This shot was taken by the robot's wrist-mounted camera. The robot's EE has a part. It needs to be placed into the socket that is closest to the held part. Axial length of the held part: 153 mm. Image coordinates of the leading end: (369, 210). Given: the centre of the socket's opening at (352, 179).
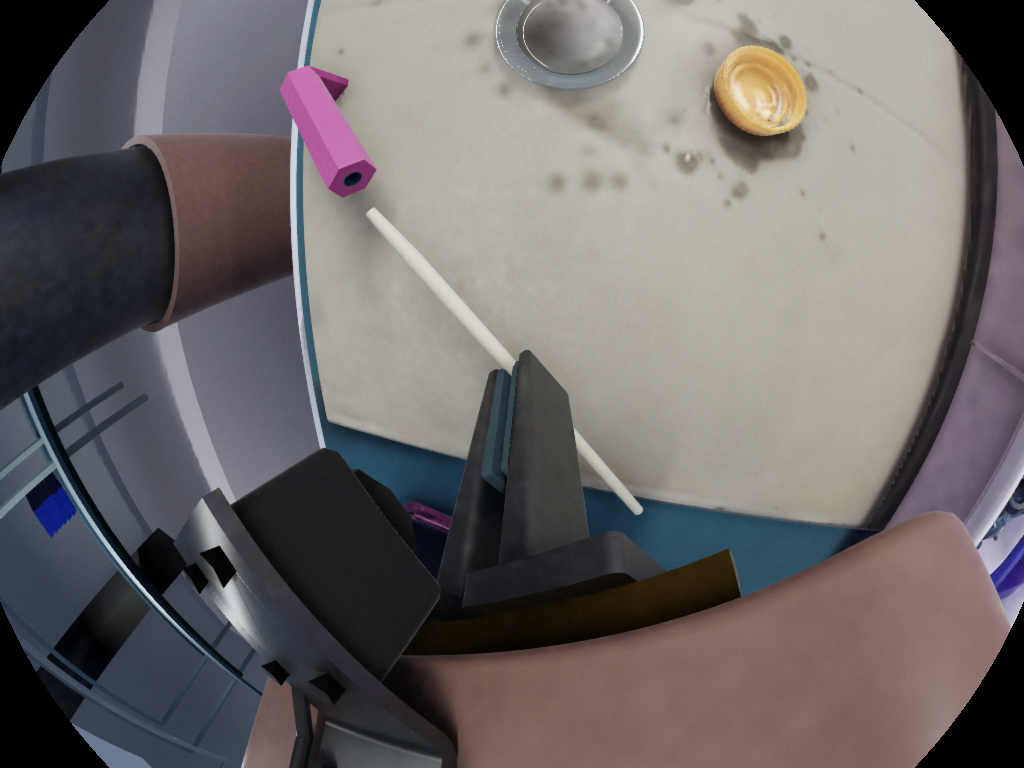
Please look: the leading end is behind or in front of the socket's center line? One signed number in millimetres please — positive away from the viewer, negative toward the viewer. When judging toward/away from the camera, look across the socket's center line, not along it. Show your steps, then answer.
Leading end at (369, 210), socket at (352, 179)
Gap along the axis ≈ 14.5 mm
Pushed straight in, it lands at (350, 176)
Its miss has a component of 3.3 px toward the viewer
Scale that way ≈ 1.99 px/mm
Offset = 3.3 / 1.99 = 1.7 mm
=> -1.7
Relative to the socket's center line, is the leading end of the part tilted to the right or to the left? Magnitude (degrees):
left, 12 deg
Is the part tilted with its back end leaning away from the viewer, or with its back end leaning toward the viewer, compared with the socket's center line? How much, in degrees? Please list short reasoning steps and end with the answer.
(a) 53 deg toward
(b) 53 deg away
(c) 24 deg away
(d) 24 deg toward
If it were straight, the part would be seen about 56° from end-on
It's seen about 80° from end-on
Its back end leans 80 - 56 = 24° away from the viewer, so its leading end points toward the viewer
=> c
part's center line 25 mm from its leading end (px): (427, 273)
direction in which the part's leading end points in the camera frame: [-0.62, -0.68, -0.40]
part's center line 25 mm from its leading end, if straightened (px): (409, 279)
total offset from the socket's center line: 1.7 mm
